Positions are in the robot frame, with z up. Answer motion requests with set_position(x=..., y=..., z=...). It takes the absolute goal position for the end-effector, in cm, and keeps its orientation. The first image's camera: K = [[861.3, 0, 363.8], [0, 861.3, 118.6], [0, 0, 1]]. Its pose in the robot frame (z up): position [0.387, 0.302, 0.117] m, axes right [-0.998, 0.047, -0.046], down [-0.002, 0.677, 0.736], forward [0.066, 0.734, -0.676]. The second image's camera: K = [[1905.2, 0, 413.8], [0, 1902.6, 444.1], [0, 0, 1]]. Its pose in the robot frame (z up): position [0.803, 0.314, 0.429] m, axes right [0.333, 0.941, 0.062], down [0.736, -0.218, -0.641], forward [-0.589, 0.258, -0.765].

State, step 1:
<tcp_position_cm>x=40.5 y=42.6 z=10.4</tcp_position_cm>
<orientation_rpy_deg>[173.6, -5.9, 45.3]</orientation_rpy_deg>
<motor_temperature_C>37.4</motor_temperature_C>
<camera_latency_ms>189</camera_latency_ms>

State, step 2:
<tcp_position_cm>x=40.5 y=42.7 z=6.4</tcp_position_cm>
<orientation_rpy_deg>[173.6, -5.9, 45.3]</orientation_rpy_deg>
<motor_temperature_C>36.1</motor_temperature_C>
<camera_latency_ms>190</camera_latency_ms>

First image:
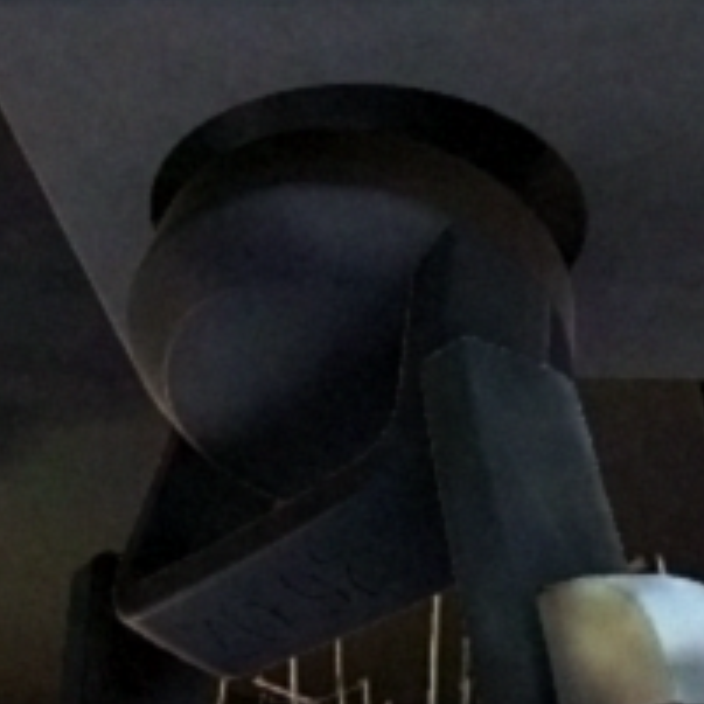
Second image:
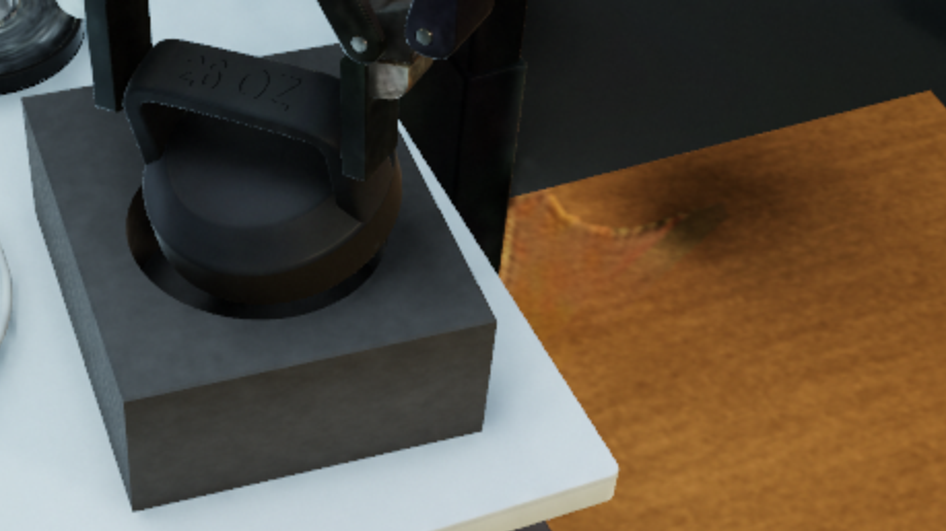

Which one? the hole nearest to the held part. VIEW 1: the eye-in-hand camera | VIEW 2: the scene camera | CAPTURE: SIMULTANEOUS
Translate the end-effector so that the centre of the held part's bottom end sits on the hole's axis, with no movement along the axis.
set_position(x=40.4, y=42.1, z=6.4)
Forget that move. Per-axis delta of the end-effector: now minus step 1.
x=0.0 y=0.1 z=-4.0
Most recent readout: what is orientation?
[173.6, -5.9, 45.3]
